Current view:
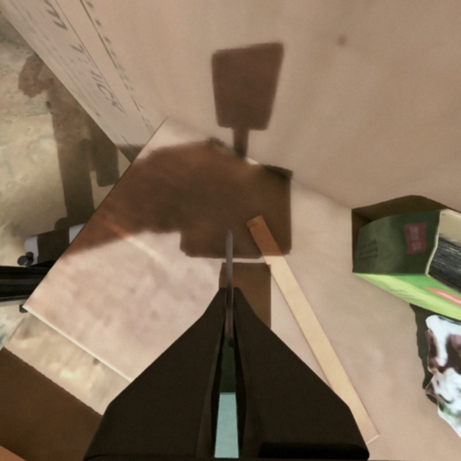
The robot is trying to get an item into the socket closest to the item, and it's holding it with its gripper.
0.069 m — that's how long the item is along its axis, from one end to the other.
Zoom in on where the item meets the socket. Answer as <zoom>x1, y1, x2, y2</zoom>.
<zoom>190, 290, 300, 400</zoom>
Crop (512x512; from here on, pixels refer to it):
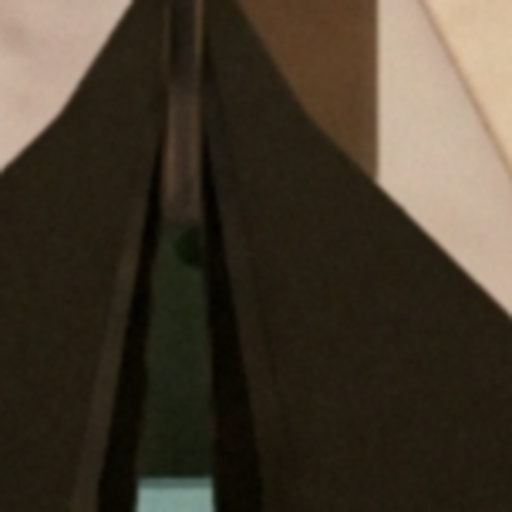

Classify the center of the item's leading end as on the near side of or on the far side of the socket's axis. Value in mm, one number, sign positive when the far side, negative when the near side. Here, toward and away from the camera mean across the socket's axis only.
-5.7

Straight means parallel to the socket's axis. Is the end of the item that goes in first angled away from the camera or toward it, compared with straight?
away

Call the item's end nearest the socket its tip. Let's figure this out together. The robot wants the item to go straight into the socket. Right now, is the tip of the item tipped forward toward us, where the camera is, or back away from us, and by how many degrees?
Back away from us, 8 degrees.
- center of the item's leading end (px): x=182, y=205
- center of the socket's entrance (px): x=201, y=247
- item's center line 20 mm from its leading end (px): x=182, y=82
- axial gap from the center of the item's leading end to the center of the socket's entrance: 11.5 mm
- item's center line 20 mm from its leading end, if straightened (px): x=184, y=68
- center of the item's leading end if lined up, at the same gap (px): x=203, y=175
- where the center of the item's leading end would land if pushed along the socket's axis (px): x=180, y=279
